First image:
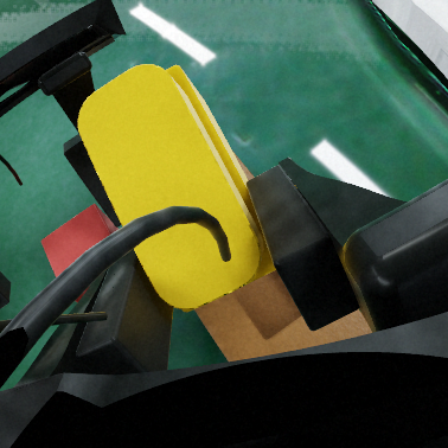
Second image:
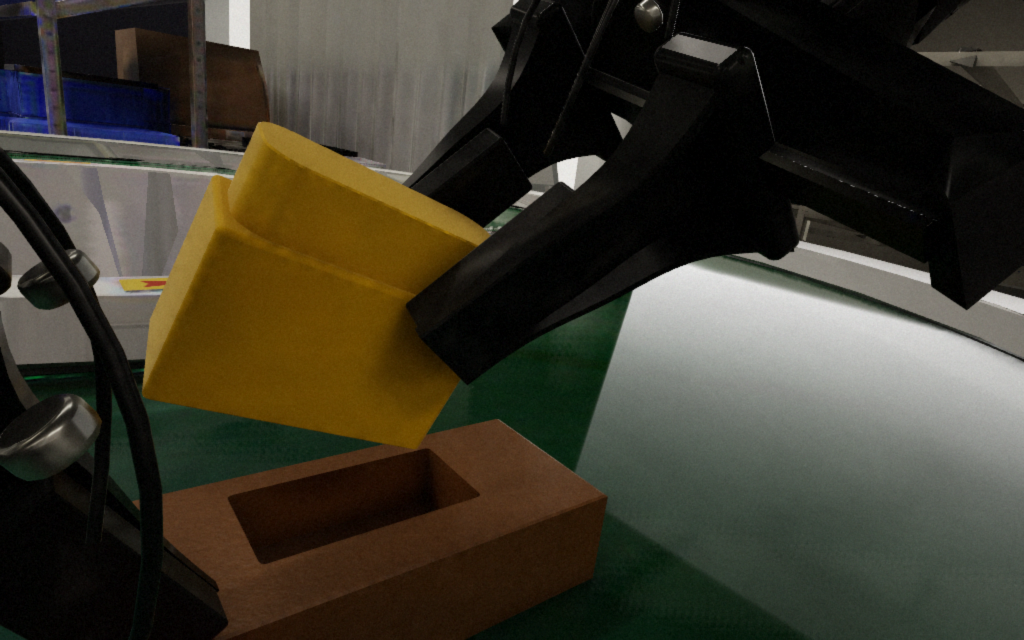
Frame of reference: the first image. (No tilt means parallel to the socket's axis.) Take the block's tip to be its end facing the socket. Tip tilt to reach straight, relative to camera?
23° toward the camera.
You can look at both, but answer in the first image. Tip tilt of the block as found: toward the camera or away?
As found, the tip is tilted 23° away from the camera.
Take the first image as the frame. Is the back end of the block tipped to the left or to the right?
left
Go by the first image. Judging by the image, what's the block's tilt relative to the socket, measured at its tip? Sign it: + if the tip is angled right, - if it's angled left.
7°
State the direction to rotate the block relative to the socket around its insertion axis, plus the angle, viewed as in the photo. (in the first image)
counterclockwise, 9°
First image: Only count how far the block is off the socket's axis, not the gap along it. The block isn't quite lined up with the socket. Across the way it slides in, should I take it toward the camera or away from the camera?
toward
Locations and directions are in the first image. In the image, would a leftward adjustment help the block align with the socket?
No
